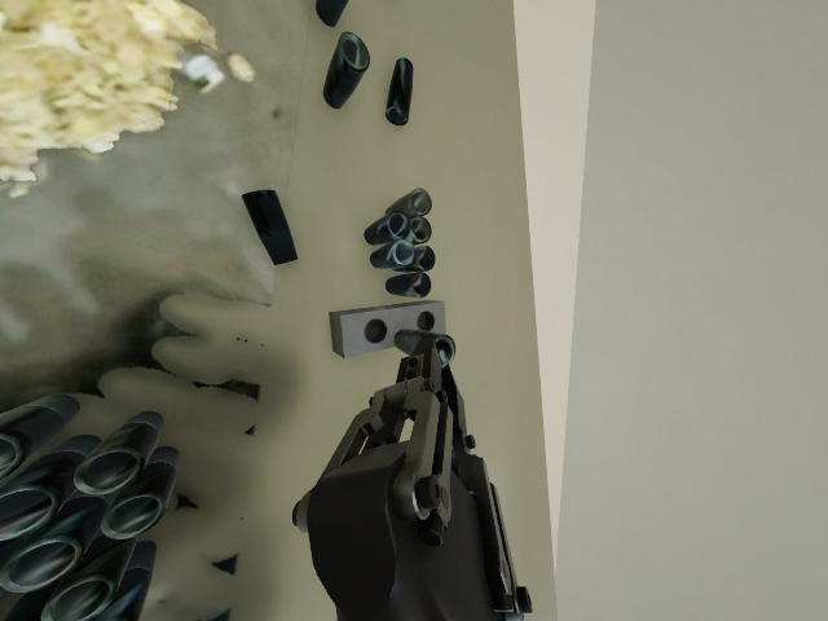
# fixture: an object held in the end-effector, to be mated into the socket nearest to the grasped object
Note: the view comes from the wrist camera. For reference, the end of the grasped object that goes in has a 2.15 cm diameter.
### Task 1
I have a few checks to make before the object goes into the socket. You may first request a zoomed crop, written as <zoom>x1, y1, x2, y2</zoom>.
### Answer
<zoom>330, 290, 470, 430</zoom>
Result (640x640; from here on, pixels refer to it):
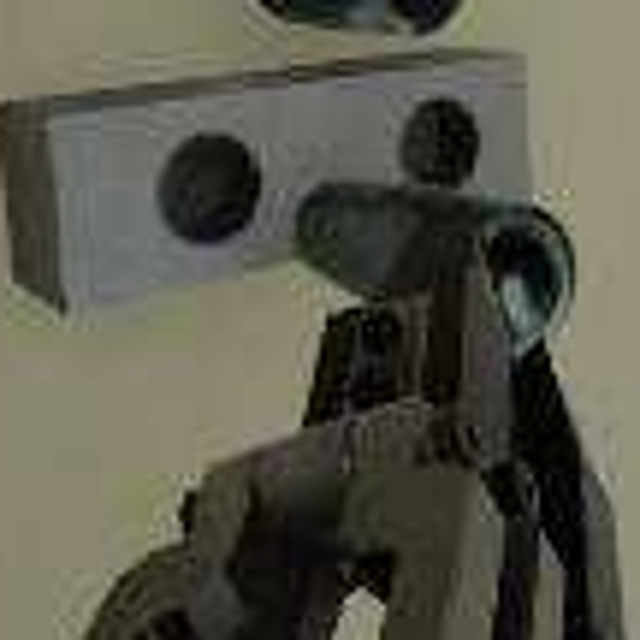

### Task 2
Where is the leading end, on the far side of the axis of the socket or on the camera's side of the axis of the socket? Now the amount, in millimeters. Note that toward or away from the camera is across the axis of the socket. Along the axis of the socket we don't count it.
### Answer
far side, 13.8 mm

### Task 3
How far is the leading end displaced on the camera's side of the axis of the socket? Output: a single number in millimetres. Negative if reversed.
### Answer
-13.8
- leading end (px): (336, 227)
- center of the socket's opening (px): (211, 189)
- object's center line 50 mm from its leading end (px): (509, 281)
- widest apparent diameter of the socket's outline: 112 px
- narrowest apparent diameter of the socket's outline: 99 px
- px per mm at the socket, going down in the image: 5.0
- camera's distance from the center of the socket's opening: 23.0 cm

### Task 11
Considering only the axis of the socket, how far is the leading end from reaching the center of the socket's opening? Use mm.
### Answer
Unclear at this size: roughly 7 to 31 mm. A closer look would help.
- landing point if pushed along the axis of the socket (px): (268, 207)
